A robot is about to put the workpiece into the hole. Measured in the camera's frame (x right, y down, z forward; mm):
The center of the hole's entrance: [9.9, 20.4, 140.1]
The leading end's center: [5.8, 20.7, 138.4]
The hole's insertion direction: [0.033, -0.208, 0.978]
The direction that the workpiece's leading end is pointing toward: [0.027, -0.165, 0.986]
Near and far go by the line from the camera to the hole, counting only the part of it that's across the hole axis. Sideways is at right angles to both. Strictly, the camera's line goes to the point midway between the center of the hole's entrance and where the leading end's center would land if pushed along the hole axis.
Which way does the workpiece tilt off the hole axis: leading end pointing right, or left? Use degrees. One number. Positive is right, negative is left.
-1
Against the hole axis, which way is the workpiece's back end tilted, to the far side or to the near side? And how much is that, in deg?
2° to the near side
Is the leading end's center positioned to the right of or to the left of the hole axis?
left
